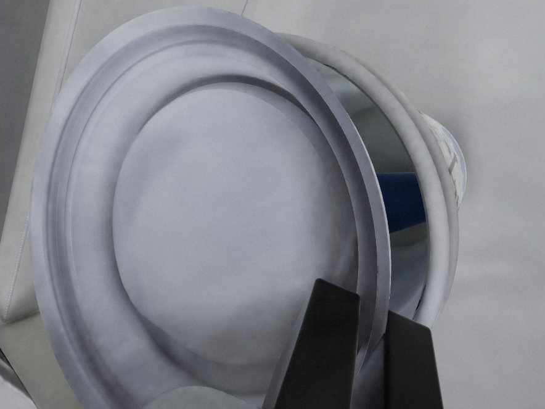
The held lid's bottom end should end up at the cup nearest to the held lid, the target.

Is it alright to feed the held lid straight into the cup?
No. Swing the held lid's rear end 4° toward the bottom of the picture and 3° further from the camera, pivoting on its leading end. Shift the held lid 4.1 mm nearer to the camera. Then slide it straight in.

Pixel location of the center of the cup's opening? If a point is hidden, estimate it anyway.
(245, 222)

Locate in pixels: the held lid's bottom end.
(215, 231)

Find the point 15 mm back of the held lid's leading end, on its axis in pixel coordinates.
(170, 240)

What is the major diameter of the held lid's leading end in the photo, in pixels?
322 px

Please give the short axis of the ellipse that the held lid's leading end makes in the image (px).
254 px

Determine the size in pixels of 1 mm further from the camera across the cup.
3.3

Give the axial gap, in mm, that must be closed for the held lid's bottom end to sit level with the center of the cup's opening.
7.2 mm

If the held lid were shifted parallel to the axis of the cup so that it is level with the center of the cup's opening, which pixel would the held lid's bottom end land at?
(233, 225)

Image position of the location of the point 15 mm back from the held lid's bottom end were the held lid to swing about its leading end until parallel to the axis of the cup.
(169, 246)
